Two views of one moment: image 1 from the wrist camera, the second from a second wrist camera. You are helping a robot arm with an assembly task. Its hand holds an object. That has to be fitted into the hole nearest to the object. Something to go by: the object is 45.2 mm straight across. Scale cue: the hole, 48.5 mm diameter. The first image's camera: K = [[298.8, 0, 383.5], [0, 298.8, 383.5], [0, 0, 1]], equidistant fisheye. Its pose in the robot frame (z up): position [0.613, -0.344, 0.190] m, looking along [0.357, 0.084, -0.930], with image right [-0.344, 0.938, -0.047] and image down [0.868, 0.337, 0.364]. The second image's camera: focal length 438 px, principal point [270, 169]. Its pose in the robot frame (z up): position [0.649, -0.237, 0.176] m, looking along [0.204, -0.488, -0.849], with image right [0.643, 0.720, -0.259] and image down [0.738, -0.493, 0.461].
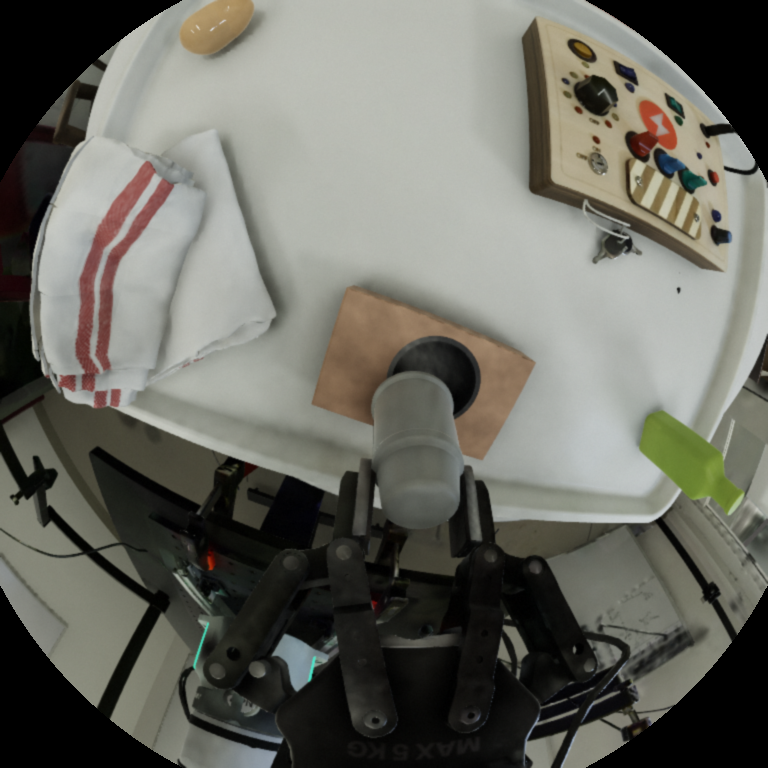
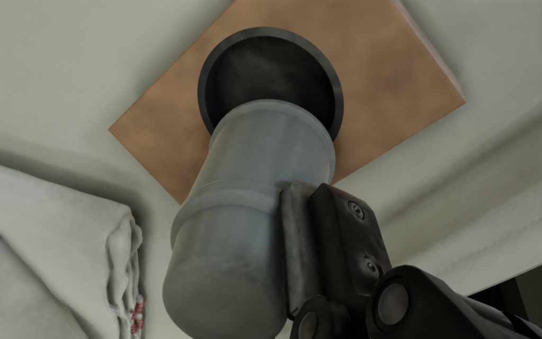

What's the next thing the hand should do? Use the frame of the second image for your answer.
Tilt the object's rear end 6° to the left and 2° toward the top of the picture, pivoting on its leading end. Move the object 4 mm to the left and 16 mm toward the top of the picture. Then guide it straight in.
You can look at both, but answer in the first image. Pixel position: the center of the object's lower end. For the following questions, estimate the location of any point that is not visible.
[412, 407]
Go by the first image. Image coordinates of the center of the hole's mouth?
[434, 382]
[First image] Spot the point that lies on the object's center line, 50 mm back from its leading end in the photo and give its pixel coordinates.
[418, 470]
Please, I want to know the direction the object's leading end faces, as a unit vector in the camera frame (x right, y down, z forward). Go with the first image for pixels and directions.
[0.03, -0.47, 0.88]
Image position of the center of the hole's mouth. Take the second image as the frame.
[267, 104]
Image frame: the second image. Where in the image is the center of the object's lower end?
[272, 157]
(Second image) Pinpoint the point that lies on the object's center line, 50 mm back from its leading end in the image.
[243, 249]
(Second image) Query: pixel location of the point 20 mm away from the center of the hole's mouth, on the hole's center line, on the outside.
[251, 125]
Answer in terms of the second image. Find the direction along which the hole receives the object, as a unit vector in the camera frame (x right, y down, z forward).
[0.26, -0.46, 0.85]
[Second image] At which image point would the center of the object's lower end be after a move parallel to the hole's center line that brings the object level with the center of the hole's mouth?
[278, 146]
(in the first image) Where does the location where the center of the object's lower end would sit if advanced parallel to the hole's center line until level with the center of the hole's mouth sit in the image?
[411, 400]
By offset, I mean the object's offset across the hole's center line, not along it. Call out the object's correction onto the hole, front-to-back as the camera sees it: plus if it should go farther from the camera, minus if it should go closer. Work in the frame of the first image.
-8 mm
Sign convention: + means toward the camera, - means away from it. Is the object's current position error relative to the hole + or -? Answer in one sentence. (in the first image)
The error is -.
